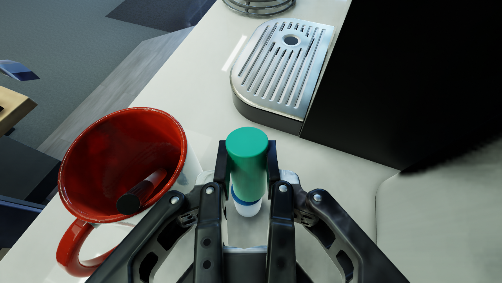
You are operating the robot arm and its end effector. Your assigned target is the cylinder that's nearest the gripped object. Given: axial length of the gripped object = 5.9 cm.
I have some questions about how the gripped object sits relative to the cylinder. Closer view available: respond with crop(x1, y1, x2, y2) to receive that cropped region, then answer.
crop(200, 130, 320, 250)
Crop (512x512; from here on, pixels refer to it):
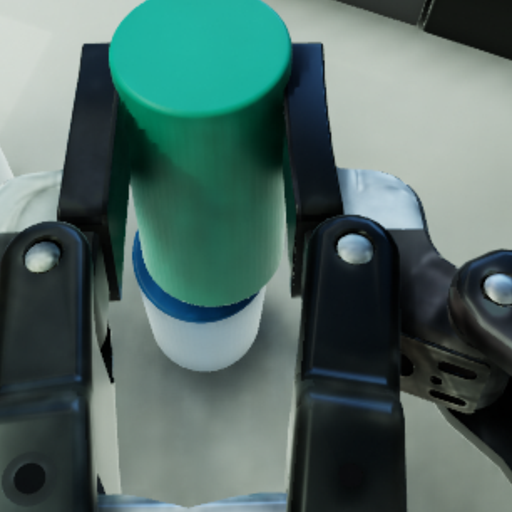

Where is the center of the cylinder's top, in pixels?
(201, 250)

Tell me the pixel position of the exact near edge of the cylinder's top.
(205, 322)

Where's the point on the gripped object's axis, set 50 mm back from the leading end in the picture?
(202, 82)

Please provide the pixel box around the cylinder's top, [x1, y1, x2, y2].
[132, 184, 270, 322]

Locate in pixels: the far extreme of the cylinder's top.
(197, 184)

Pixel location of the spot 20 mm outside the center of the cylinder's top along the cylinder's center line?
(198, 220)

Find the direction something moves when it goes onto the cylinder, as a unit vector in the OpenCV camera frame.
[0.01, 0.49, 0.87]

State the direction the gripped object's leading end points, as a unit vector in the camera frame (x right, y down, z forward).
[0.03, 0.69, 0.72]

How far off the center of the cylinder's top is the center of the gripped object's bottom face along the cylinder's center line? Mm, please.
4.2 mm

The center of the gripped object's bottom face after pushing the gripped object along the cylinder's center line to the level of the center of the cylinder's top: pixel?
(213, 249)

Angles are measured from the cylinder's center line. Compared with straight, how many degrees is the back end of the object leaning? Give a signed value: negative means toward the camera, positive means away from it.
+14.9°

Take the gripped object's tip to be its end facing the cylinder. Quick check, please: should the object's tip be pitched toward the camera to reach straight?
No
